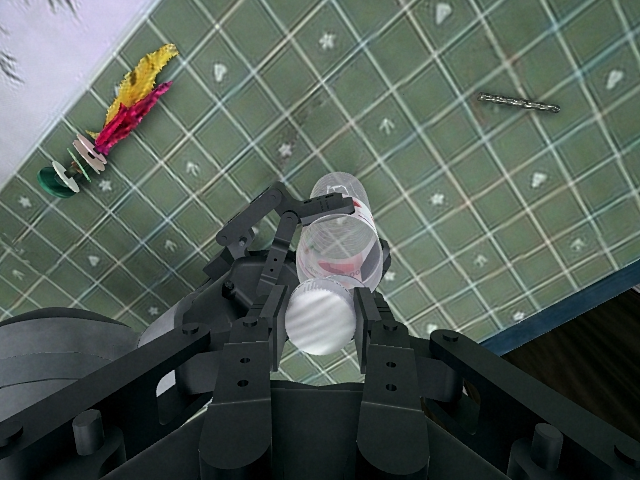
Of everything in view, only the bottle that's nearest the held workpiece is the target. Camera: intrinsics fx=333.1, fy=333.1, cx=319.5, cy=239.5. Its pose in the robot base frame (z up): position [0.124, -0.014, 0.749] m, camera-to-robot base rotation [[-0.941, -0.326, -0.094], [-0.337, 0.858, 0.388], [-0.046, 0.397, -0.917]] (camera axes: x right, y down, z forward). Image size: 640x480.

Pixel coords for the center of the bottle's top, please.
(339, 302)
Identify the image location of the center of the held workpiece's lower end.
(321, 308)
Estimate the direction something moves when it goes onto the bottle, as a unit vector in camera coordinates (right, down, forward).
[0.05, -0.40, 0.92]
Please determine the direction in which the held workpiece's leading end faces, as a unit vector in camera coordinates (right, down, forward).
[0.03, -0.20, 0.98]
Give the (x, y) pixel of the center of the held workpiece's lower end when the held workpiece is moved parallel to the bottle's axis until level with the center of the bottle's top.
(322, 283)
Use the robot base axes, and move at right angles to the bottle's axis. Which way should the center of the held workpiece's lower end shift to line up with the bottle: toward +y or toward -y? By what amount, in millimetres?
7.5 mm +y
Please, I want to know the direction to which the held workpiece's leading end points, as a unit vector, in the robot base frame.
[-0.05, 0.20, -0.98]
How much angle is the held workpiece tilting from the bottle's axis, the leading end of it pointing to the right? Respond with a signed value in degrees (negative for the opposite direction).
-1
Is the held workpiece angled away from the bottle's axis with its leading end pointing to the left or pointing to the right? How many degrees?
1° left
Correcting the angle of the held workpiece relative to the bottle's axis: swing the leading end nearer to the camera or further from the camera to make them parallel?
Nearer
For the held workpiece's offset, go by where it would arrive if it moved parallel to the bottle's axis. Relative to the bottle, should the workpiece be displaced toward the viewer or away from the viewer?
Away from the viewer
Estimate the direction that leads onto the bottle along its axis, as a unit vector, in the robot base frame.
[0.00, 0.00, -1.00]
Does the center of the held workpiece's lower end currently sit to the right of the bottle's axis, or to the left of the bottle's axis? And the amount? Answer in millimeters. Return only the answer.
9.3 mm left
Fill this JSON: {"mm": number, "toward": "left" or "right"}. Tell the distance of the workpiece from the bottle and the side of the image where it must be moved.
{"mm": 9.3, "toward": "right"}
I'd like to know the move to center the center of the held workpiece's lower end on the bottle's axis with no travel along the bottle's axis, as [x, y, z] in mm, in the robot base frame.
[-12.4, 7.5, 0.0]
